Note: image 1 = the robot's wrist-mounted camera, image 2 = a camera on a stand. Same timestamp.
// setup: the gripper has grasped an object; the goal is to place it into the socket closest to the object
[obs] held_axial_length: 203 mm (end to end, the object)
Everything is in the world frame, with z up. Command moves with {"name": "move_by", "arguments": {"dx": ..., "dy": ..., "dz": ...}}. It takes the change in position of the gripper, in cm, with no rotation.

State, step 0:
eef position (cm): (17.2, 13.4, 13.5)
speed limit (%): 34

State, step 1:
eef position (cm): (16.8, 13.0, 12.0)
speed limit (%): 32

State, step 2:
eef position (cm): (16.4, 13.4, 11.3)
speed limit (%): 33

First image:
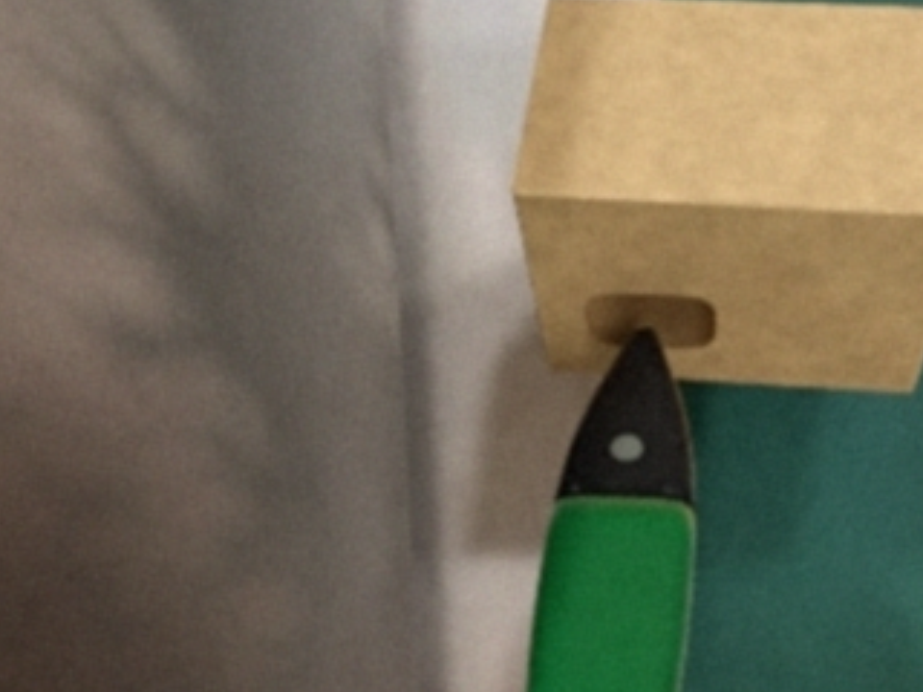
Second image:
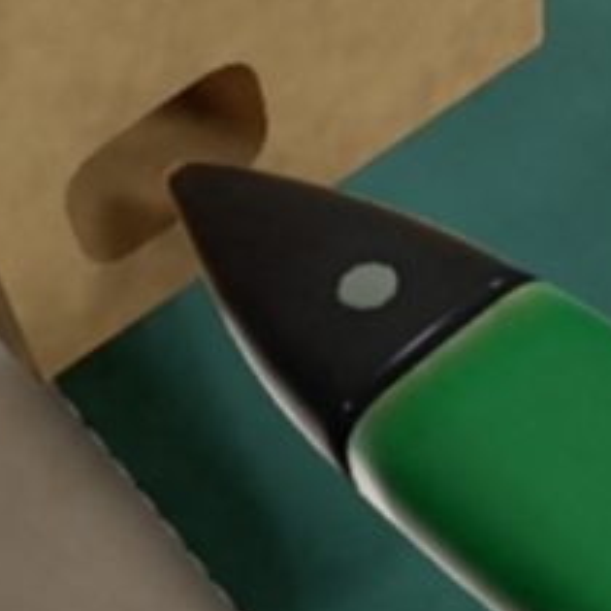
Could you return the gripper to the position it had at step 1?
{"name": "move_by", "arguments": {"dx": 0.4, "dy": -0.4, "dz": 0.7}}
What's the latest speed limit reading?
33%
